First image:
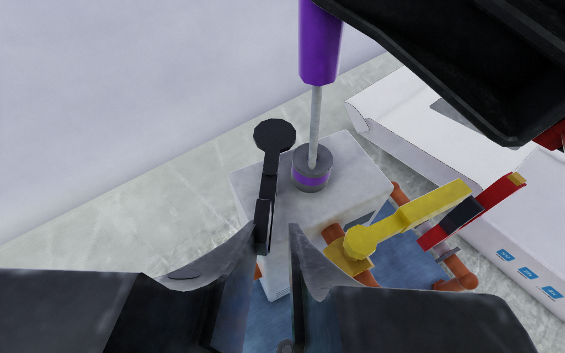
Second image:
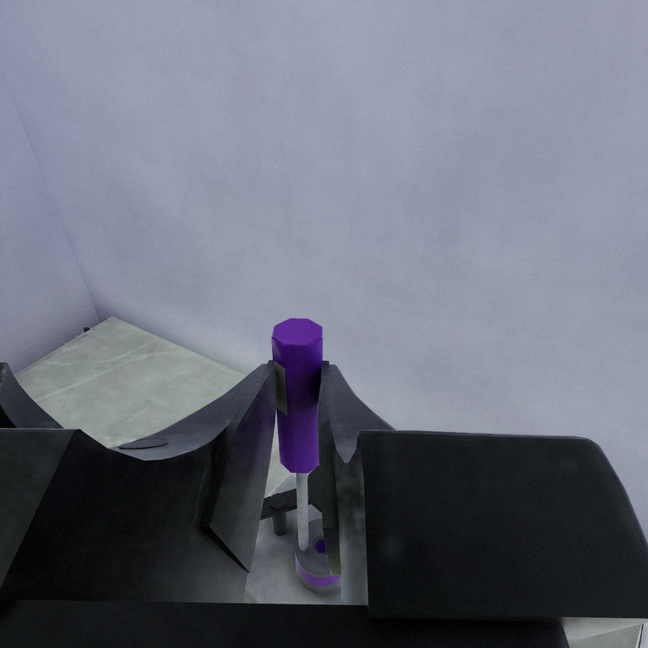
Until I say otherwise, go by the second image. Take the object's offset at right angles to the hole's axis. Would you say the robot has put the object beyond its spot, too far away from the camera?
No

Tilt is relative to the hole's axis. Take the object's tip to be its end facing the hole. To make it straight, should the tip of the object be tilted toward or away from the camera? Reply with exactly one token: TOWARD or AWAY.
AWAY

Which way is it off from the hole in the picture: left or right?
Left

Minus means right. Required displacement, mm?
-9.3 mm
